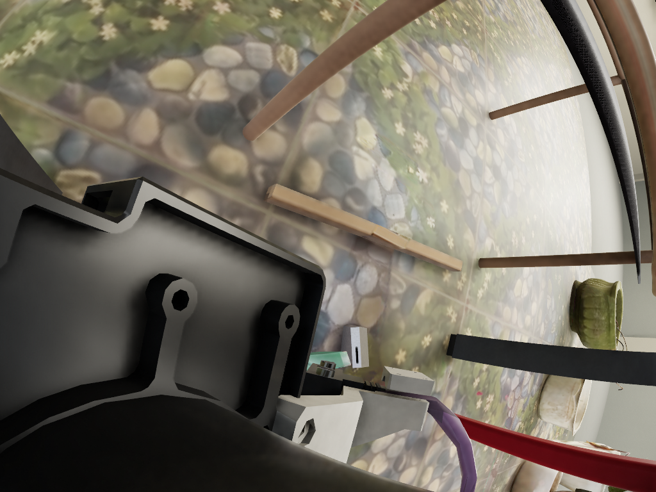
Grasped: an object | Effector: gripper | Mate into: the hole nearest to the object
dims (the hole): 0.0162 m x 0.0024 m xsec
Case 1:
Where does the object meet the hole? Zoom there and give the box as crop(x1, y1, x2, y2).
crop(300, 310, 400, 410)
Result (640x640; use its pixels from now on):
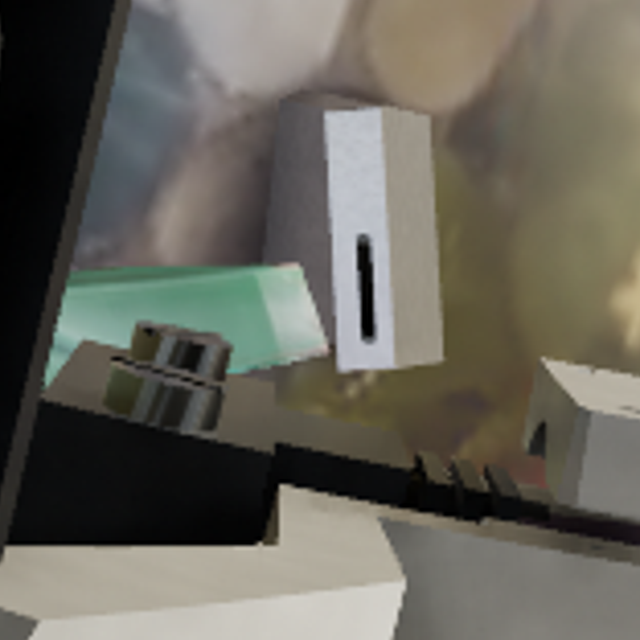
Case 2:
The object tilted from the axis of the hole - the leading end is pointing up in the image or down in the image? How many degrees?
1° up
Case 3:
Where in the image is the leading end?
[311, 309]
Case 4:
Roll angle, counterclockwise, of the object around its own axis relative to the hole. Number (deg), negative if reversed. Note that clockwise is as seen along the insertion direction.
16
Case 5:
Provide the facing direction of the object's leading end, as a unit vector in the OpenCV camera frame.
[0.45, 0.27, 0.85]
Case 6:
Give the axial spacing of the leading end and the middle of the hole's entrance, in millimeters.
30
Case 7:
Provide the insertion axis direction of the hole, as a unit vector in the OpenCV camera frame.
[0.39, 0.30, 0.87]
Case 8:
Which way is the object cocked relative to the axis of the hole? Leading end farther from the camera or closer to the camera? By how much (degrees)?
4° closer
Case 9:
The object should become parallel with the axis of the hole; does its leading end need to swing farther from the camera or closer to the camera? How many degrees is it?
4° farther
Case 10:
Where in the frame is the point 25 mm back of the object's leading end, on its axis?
[241, 315]
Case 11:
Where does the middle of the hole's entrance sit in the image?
[366, 288]
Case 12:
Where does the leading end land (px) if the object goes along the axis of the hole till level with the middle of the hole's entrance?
[370, 306]
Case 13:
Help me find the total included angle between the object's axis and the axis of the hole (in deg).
4
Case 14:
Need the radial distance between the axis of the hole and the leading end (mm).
3
